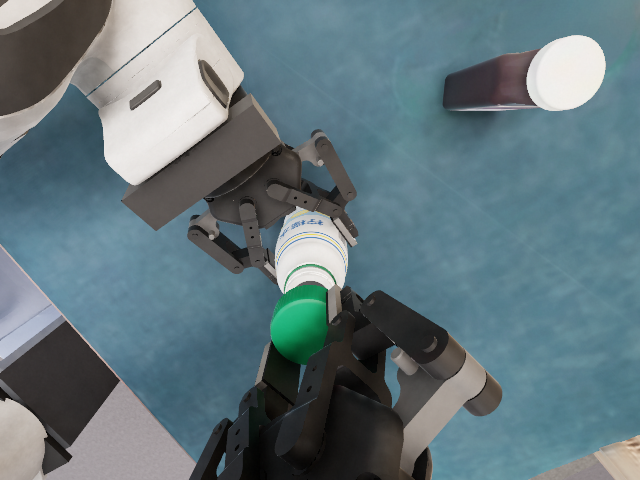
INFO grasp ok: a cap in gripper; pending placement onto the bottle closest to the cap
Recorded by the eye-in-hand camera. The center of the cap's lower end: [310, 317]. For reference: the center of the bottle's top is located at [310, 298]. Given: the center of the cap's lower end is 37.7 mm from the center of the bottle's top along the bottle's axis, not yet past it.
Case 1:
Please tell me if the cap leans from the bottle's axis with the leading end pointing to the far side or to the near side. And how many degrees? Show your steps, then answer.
Leading end at [310, 317]
10 mm back along its center line: [309, 326]
If it were straight, that would be at [309, 326]
The difference has a component of 0.0 px to the near side
At about 1.61 px/mm, that's 0.0 / 1.61 = 0.0 mm
Its rear end leans asin(0.0 / 10) = 0° that way
Final answer: 0°
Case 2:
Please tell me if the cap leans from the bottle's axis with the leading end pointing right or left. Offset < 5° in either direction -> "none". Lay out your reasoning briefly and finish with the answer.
Leading end at [310, 317]
10 mm back along its center line: [309, 326]
If it were straight, that would be at [309, 326]
The difference has a component of 0.7 px left
At about 1.82 px/mm, that's 0.7 / 1.82 = 0.4 mm
Its rear end leans asin(0.4 / 10) = 2° that way, so its leading end points right
Final answer: none
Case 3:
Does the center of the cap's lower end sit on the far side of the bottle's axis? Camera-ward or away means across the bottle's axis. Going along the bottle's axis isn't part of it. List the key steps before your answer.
Leading end at [310, 317], bottle at [310, 298]
Gap along the axis ≈ 37.7 mm
Pushed straight on, it lands at [310, 289]
Its miss has a component of 8.8 px to the near side
Scale that way ≈ 1.35 px/mm
Offset = 8.8 / 1.35 = 6.5 mm
Final answer: no
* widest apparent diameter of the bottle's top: 51 px
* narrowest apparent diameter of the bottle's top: 45 px
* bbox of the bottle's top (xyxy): [285, 275, 335, 321]
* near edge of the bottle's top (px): [311, 274]
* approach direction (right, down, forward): [-0.01, -0.30, 0.95]
